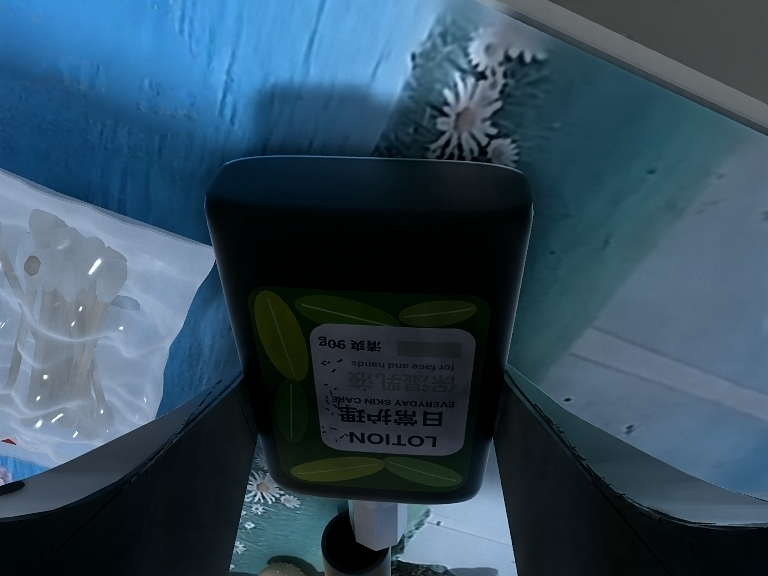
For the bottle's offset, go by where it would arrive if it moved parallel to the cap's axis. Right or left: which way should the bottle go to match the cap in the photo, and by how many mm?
Left, 7 mm

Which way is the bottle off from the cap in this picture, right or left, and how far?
Right, 7 mm
